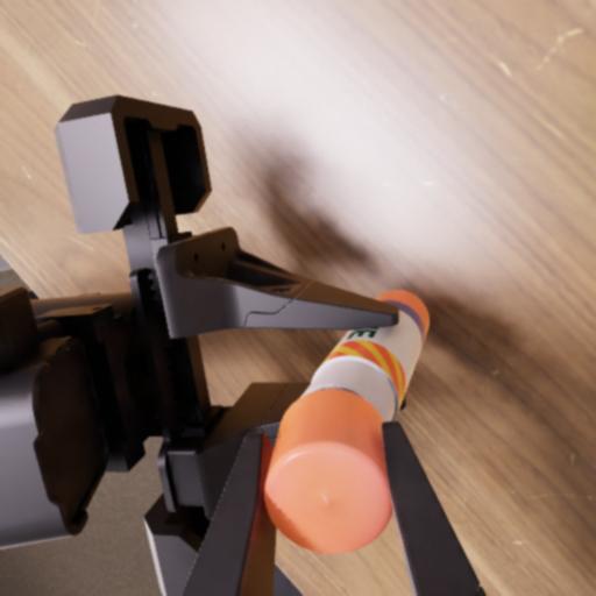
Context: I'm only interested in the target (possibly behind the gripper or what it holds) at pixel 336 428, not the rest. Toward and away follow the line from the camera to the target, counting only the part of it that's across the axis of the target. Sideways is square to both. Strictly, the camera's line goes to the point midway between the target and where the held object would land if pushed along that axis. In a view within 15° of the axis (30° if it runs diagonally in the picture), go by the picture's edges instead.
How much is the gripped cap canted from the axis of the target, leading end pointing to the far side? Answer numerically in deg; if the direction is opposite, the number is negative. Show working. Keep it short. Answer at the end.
Leading end at (332, 438)
20 mm back along its center line: (329, 487)
If it were straight, that would be at (306, 485)
The difference has a component of 8.3 px to the near side
At about 3.71 px/mm, that's 8.3 / 3.71 = 2.2 mm
Its tail end leans asin(2.2 / 20) = 6° that way, so its leading end points to the far side
So: 6

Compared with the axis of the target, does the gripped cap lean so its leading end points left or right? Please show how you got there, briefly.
Leading end at (332, 438)
20 mm back along its center line: (329, 487)
If it were straight, that would be at (306, 485)
The difference has a component of 20.6 px right
At about 4.75 px/mm, that's 20.6 / 4.75 = 4.3 mm
Its tail end leans asin(4.3 / 20) = 12° that way, so its leading end points left
So: left

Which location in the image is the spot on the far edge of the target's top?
(317, 462)

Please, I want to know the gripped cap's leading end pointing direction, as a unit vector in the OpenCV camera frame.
[0.10, -0.26, 0.96]

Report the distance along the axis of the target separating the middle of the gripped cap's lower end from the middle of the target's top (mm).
4.8 mm

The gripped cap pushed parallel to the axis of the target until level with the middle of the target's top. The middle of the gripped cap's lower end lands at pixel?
(337, 428)

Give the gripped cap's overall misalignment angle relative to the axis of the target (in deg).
14 deg
